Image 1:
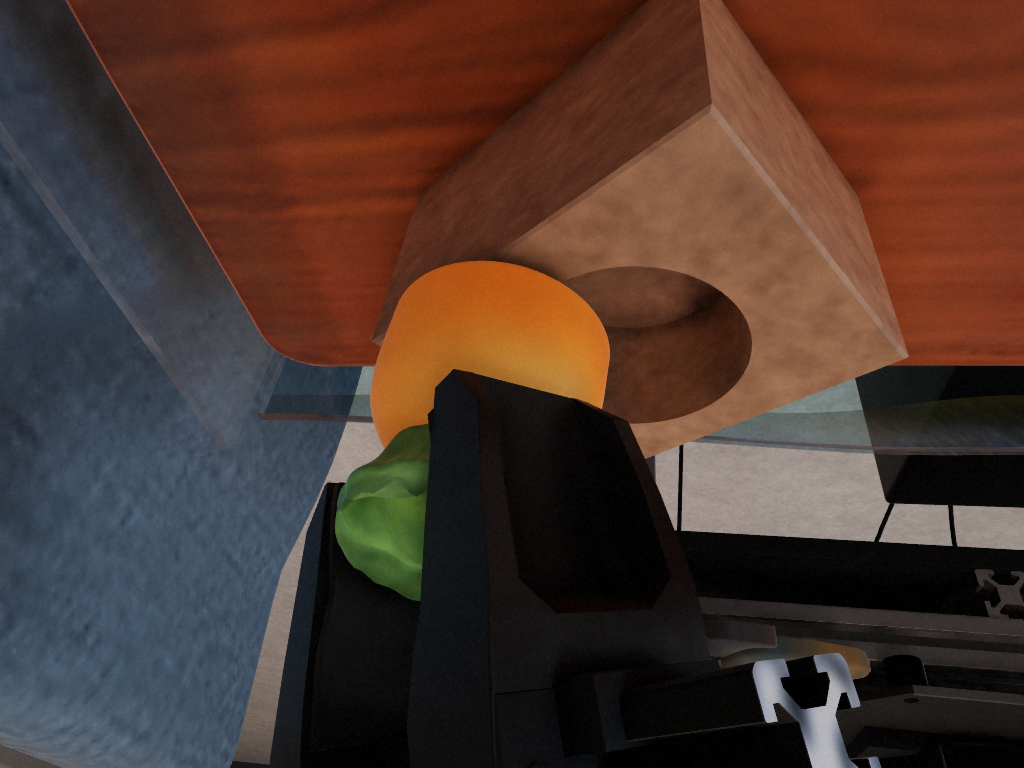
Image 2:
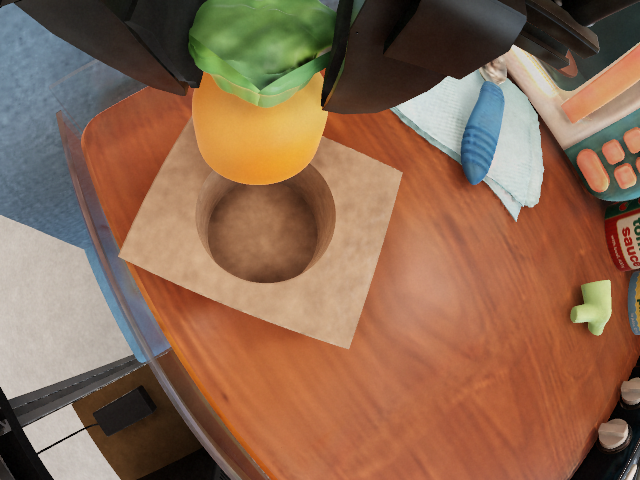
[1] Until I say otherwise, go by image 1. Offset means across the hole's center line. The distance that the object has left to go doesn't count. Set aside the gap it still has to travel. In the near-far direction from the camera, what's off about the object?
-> It's too near the camera.
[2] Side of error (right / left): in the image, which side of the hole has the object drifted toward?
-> Left
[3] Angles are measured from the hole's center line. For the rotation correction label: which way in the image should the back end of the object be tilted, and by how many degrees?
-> Right, 4°
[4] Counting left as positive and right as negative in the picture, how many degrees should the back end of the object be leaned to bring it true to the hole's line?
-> -4°
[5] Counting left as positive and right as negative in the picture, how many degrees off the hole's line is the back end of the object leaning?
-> 4°
